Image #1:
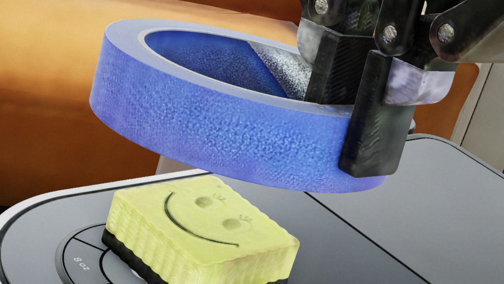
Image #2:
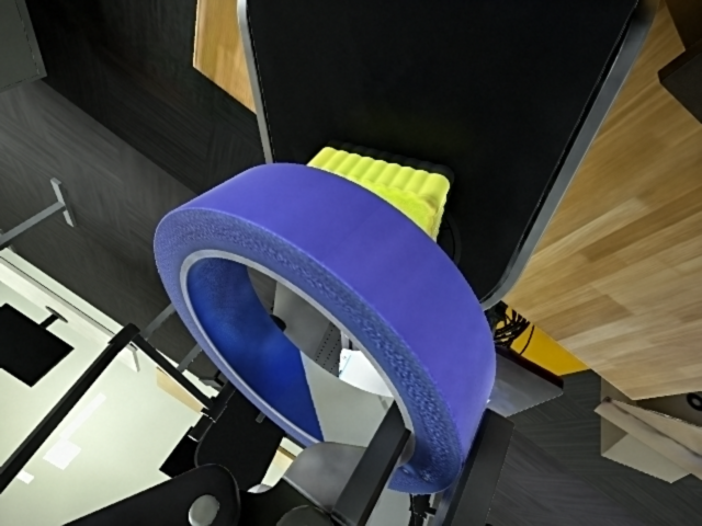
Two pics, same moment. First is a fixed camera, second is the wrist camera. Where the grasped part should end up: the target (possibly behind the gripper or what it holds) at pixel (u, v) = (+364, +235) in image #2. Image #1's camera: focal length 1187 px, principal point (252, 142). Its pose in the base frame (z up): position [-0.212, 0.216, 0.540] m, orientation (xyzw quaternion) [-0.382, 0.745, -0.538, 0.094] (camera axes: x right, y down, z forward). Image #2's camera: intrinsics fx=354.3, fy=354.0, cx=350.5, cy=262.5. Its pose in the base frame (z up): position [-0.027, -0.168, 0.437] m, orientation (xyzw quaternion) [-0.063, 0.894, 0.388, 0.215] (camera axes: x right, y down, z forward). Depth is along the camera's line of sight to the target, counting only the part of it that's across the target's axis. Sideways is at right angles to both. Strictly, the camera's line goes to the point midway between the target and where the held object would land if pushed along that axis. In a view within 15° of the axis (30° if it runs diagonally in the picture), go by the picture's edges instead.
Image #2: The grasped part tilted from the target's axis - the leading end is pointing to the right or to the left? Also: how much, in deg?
8° right
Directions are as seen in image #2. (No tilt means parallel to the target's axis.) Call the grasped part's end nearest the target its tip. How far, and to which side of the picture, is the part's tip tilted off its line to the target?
8° to the right
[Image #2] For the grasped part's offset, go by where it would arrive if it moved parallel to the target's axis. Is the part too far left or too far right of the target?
right
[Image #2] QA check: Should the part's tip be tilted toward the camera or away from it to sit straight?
The tip should be tilted 2° toward the camera.
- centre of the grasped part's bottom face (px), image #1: (239, 133)
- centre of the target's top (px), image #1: (208, 217)
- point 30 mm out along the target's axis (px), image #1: (230, 142)
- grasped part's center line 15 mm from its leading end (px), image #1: (250, 91)
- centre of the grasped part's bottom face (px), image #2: (332, 314)
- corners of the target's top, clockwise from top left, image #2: (300, 162), (441, 200), (419, 297), (312, 259)
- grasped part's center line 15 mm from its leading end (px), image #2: (304, 346)
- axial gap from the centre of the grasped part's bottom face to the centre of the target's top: 36.4 mm
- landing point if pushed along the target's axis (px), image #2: (376, 243)
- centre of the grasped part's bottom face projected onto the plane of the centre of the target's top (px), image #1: (211, 225)
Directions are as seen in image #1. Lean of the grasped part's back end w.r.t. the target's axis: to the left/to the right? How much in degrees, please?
2° left
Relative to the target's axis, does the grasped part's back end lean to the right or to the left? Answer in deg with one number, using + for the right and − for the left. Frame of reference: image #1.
-2
